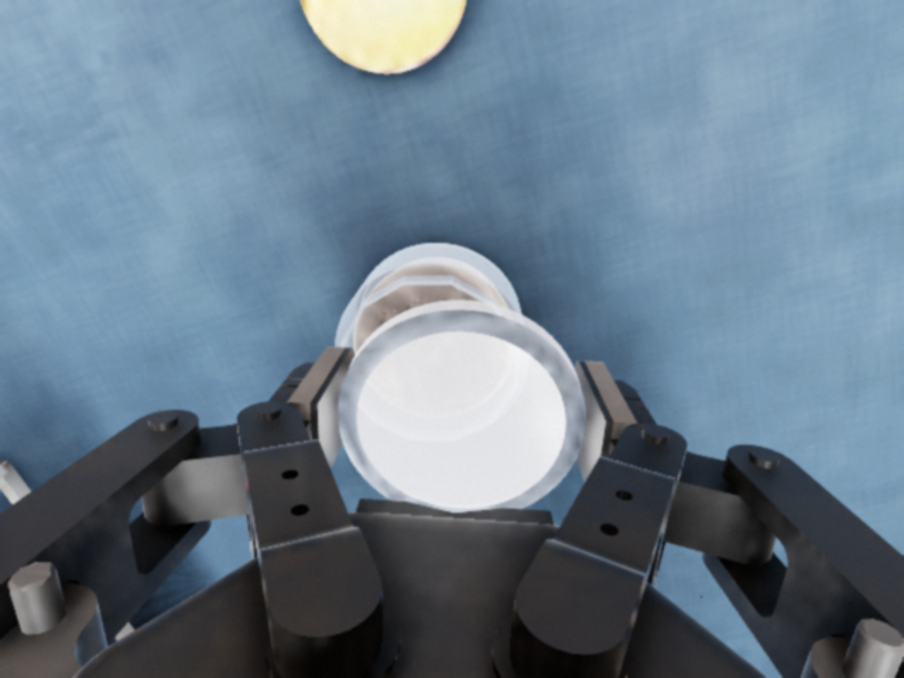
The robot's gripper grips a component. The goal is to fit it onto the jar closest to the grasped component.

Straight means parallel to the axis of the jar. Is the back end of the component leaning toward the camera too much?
No
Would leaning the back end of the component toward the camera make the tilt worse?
No
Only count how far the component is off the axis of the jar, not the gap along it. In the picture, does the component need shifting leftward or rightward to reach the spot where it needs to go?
It needs shifting leftward.
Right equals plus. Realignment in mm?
-10 mm
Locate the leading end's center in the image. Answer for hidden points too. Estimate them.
[461, 411]
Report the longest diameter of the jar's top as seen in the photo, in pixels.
183 px
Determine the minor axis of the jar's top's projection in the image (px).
162 px
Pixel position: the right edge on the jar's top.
[521, 376]
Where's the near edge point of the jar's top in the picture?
[440, 277]
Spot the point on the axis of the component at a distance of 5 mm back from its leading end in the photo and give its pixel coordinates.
[460, 422]
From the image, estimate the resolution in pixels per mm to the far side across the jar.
3.0
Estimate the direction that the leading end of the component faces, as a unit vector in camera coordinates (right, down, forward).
[0.05, -0.42, 0.91]
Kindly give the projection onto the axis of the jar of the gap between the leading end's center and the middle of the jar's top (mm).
26 mm
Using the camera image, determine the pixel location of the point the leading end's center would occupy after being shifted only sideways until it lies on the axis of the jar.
[421, 409]
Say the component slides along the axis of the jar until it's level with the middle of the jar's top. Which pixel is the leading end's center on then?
[464, 367]
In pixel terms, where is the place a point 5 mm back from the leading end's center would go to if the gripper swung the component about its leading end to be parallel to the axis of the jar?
[460, 421]
